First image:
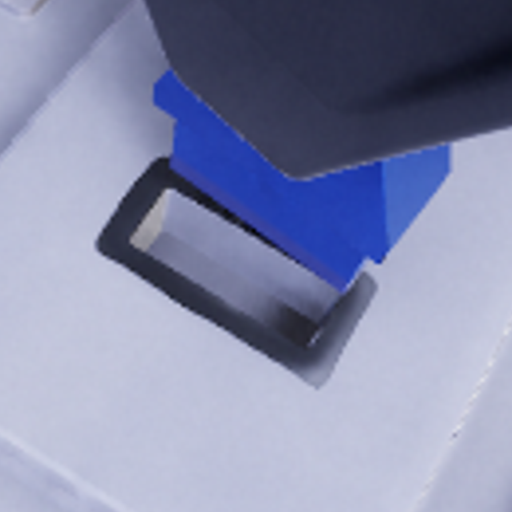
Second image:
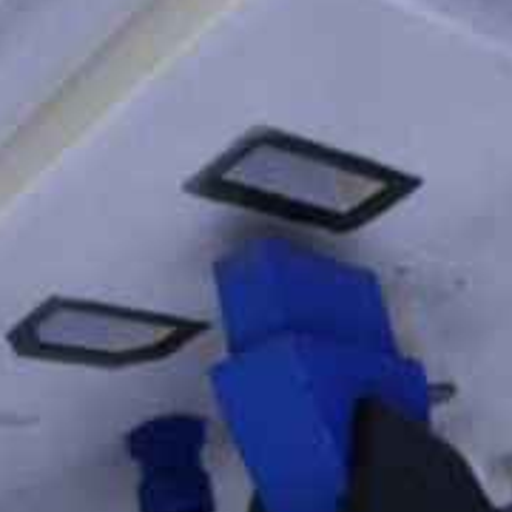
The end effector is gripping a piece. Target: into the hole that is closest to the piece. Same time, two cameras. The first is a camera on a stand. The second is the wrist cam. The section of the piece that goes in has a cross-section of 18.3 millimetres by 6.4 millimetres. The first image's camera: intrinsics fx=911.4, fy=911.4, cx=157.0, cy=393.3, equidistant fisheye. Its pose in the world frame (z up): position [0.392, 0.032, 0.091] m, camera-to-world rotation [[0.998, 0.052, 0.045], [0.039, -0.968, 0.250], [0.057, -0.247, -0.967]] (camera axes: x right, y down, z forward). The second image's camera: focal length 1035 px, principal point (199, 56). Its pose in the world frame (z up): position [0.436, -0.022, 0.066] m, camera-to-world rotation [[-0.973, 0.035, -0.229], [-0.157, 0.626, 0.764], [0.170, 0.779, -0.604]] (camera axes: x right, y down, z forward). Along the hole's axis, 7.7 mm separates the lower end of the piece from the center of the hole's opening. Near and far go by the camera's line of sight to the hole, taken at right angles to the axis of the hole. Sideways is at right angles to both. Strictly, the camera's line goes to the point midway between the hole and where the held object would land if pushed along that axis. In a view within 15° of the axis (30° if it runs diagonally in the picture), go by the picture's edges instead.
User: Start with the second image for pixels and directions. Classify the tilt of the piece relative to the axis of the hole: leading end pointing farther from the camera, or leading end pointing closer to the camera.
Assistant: Closer

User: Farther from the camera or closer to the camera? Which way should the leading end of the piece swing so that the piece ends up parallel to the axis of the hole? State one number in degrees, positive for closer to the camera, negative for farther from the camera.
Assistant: -3

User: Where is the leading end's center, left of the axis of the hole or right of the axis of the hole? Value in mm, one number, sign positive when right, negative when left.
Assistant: -3

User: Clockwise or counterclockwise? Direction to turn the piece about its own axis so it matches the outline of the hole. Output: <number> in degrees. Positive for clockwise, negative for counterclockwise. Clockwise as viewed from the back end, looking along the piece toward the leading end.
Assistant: -7

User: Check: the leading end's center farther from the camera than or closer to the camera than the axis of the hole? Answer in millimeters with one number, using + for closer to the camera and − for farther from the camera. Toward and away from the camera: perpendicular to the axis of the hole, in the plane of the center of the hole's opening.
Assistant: -2

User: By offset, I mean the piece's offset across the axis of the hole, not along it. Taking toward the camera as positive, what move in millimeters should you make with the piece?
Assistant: 2 mm

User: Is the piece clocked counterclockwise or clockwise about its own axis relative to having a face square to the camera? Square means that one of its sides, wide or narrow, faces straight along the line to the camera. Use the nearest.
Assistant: Counterclockwise
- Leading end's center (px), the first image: (277, 203)
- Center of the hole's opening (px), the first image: (237, 264)
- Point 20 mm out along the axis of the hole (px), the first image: (276, 158)
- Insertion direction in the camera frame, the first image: [-0.06, 0.25, 0.97]
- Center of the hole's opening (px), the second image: (307, 185)
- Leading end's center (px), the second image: (297, 267)
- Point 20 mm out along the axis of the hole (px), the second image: (359, 376)
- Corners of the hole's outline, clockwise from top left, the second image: (211, 182), (262, 143), (397, 187), (346, 221)
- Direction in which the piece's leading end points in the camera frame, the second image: [-0.17, -0.81, 0.56]
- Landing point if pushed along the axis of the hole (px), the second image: (280, 199)
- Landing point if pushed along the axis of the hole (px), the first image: (262, 240)
